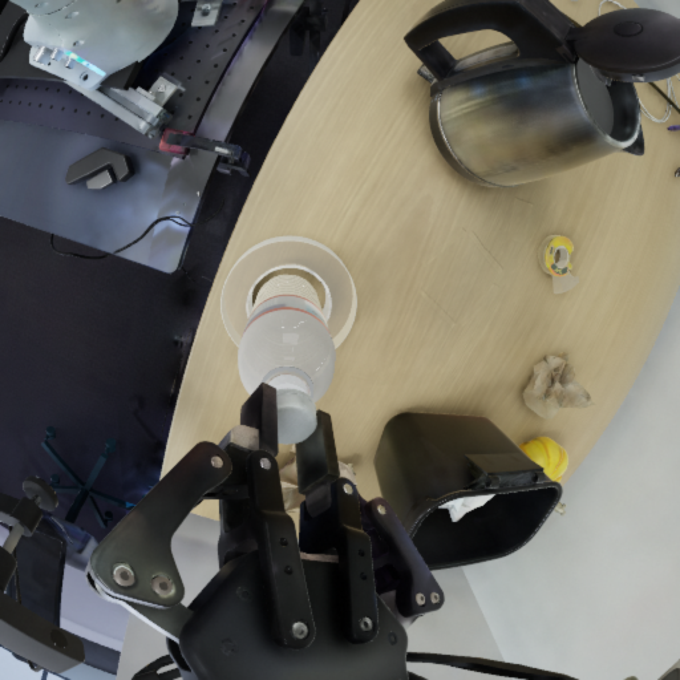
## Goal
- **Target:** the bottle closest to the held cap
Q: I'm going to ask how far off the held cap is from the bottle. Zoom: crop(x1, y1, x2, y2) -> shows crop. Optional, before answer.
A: crop(240, 320, 380, 460)
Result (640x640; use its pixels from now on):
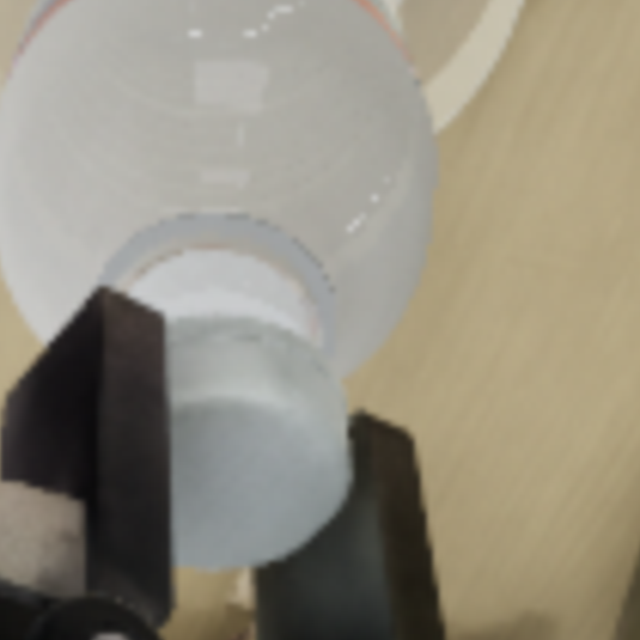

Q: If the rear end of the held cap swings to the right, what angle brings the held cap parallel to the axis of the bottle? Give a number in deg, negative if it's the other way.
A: -3

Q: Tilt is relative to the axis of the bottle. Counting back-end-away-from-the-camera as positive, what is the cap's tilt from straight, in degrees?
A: 12 degrees

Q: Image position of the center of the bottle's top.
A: (212, 377)

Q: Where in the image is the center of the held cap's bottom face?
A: (213, 411)

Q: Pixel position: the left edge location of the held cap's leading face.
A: (80, 415)

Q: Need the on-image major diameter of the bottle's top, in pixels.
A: 202

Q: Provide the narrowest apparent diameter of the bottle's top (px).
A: 170

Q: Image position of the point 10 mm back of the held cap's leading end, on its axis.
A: (218, 481)

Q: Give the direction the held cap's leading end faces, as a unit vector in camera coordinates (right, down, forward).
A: [-0.17, -0.55, 0.82]

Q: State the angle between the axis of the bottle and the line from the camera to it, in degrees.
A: 32

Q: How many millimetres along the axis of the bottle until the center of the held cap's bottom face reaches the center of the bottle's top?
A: 7 mm

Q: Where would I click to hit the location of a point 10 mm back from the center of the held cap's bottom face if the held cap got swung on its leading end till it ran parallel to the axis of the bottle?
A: (214, 465)

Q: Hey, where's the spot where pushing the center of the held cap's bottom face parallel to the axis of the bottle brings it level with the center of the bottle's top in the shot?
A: (213, 376)
